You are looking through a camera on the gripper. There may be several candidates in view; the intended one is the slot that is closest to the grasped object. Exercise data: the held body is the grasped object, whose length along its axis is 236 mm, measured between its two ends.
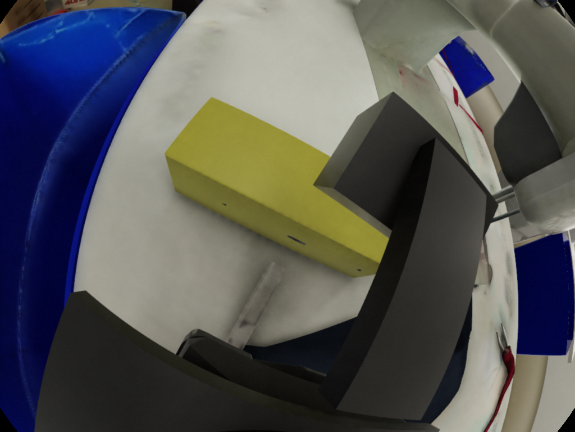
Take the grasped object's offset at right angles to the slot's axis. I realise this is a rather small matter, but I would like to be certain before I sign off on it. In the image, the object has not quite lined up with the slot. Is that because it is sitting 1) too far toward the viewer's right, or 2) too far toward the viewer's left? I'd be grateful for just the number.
2
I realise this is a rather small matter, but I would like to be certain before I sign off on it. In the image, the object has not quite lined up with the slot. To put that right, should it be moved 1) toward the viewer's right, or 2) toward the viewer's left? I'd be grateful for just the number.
1
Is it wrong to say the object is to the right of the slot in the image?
Yes
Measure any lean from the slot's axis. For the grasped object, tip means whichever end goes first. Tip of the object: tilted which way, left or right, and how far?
6° to the right
